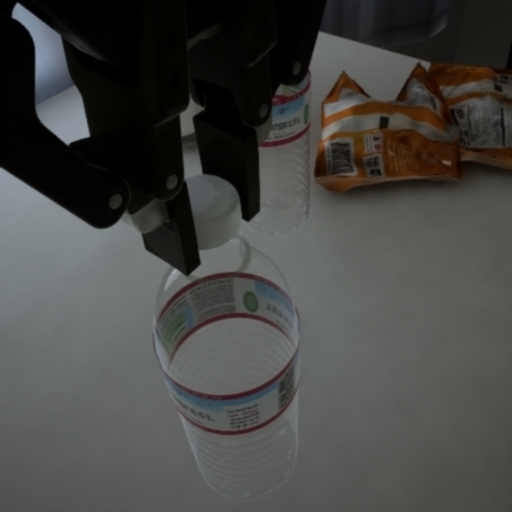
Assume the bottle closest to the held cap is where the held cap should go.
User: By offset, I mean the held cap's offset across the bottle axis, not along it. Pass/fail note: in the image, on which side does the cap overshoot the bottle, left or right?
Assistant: Left
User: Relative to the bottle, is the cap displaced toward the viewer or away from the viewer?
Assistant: Away from the viewer
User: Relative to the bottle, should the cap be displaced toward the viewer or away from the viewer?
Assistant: Toward the viewer
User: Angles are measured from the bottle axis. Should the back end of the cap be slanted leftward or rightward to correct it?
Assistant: It should be slanted leftward.
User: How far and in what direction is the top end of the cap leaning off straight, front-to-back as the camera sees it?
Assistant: 1.6° toward the camera
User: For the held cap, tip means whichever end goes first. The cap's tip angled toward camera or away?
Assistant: away
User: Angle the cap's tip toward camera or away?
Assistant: toward
